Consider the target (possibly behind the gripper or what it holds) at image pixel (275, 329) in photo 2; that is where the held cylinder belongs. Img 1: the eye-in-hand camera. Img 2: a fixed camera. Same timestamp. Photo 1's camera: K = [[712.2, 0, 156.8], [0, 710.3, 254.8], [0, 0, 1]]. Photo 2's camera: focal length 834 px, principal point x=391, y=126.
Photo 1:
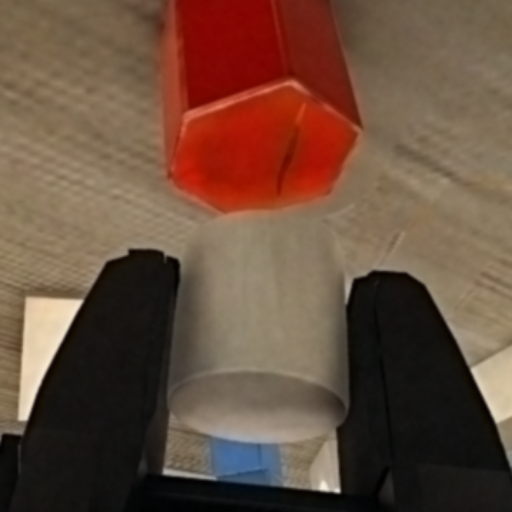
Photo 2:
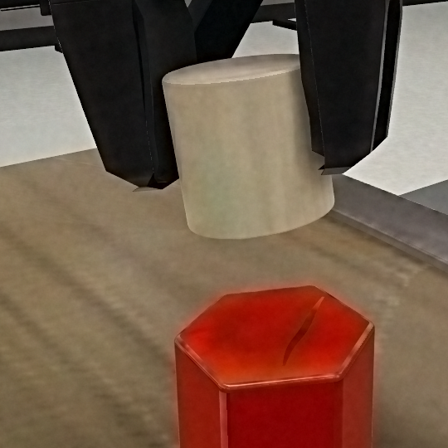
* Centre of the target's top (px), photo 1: x=260, y=159
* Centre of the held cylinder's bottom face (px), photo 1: x=261, y=257
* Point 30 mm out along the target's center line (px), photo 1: x=279, y=285
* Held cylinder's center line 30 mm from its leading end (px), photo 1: x=255, y=411
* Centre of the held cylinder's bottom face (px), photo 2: x=262, y=212
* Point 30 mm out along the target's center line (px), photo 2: x=273, y=193
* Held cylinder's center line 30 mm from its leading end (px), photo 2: x=239, y=65
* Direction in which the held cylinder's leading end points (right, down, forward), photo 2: [0.11, 0.97, 0.23]
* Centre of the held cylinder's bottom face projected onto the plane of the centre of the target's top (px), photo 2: x=264, y=323
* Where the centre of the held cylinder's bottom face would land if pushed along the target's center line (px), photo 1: x=247, y=154
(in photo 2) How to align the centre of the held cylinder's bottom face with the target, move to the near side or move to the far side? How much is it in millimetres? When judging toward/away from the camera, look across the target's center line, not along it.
Near side, 2 mm
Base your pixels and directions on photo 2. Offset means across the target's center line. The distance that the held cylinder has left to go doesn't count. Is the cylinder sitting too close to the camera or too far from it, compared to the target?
Too far
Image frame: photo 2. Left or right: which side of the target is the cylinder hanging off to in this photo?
left
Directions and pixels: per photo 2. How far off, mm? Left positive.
2 mm
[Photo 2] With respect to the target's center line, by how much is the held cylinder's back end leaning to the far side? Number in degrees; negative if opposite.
+4
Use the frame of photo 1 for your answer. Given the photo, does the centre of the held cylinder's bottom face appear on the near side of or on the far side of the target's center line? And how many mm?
Near side, 2 mm
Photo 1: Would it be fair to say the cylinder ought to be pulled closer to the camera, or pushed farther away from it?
pushed
